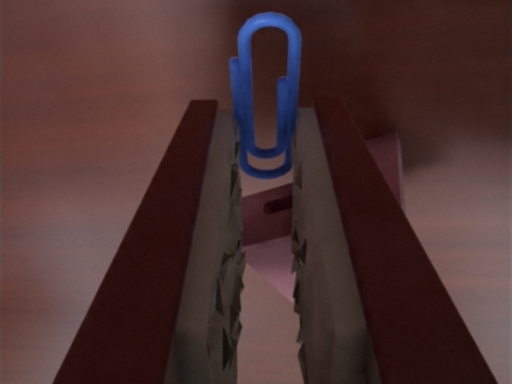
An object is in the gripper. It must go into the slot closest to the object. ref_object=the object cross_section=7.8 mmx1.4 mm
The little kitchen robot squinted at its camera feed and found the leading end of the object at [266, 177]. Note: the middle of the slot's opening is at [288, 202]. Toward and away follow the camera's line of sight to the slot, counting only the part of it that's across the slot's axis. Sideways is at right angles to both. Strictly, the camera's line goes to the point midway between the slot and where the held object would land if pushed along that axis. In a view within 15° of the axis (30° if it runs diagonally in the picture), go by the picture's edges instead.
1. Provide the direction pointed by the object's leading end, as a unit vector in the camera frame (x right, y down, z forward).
[0.03, 0.56, 0.83]

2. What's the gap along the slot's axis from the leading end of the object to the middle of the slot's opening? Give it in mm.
7.0 mm

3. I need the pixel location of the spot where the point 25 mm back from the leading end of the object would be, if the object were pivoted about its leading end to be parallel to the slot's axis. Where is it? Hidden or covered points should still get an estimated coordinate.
[163, 54]

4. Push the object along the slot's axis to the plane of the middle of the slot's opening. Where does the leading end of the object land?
[287, 202]

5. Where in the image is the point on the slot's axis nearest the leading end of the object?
[267, 177]

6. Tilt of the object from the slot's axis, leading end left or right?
left

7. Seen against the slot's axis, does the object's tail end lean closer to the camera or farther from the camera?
closer

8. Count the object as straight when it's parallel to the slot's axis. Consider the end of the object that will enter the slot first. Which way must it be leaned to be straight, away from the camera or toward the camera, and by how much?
Toward the camera, 15.9°
